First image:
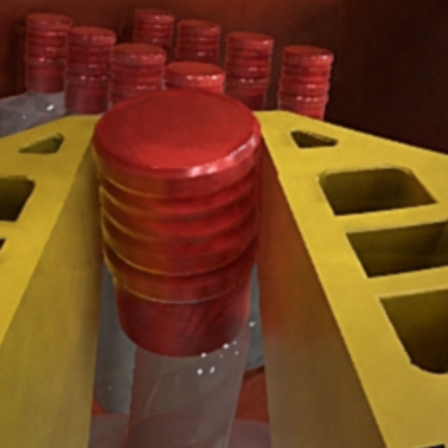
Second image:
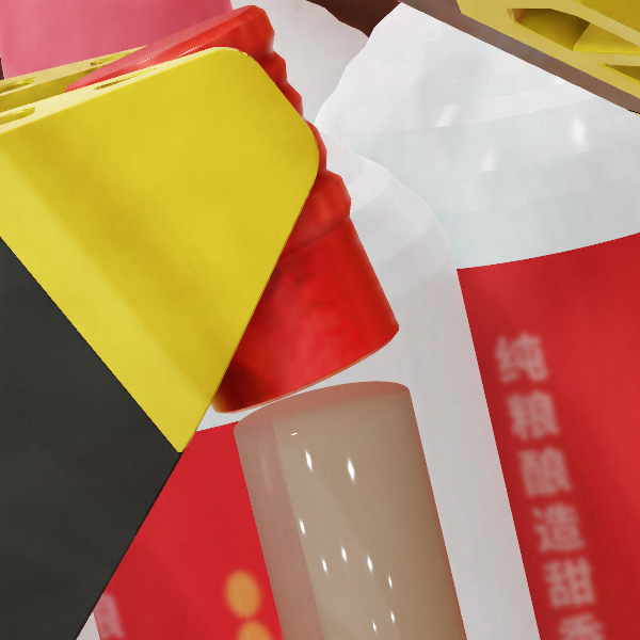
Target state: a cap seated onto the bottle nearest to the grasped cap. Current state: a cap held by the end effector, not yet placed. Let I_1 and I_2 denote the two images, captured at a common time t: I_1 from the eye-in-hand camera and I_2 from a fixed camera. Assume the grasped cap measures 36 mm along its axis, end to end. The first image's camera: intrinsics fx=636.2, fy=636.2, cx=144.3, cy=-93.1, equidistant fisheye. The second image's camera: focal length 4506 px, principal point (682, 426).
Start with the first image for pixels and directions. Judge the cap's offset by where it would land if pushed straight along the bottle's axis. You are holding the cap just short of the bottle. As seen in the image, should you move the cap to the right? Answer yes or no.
Yes

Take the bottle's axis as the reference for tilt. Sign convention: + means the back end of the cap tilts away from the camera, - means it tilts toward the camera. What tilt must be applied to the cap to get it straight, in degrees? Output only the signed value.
+11.5

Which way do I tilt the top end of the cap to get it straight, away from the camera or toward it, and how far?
Away from the camera, 11.5 degrees

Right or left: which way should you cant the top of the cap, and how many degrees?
Right, 5.8 degrees
